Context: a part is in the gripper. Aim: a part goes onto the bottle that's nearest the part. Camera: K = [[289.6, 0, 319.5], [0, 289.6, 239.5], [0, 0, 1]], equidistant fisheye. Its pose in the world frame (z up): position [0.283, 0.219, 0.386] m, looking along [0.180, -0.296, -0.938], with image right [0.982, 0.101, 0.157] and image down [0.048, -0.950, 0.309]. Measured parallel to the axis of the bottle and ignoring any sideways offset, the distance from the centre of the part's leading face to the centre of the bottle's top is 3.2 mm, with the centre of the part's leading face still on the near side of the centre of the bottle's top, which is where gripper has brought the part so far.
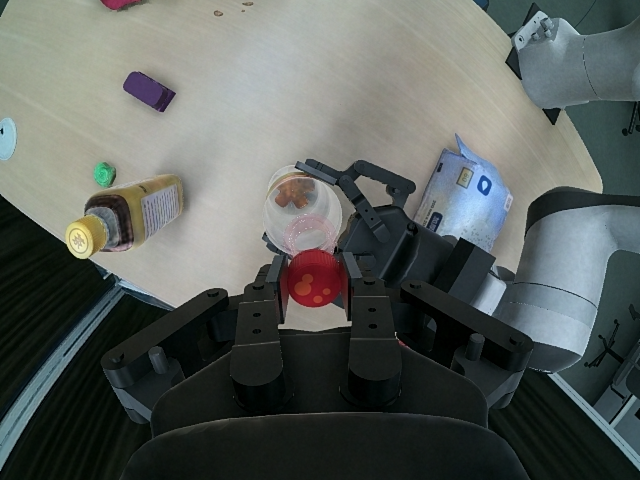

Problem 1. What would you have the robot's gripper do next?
Swing the part's tail end 7.5° right and 3.3° to the near side, pivoting on its leading end. Move the part 4 mm right and 13 mm to the near side. Then slide it straight on.

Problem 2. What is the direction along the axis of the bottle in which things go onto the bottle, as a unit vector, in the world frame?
[0.00, 0.00, -1.00]

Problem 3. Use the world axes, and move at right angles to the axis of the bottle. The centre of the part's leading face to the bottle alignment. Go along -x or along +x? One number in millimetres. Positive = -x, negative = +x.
1

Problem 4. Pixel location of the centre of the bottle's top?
[313, 247]

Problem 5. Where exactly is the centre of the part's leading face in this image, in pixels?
[313, 271]

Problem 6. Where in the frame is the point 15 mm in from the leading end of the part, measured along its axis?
[314, 286]

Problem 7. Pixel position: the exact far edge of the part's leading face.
[321, 292]

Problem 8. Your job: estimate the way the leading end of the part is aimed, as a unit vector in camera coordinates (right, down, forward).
[-0.05, -0.40, 0.91]

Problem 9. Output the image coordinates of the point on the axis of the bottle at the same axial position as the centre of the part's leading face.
[313, 249]

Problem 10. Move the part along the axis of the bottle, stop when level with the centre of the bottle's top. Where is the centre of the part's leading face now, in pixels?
[313, 269]

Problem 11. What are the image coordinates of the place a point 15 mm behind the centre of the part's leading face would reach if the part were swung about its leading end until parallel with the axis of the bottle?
[317, 283]
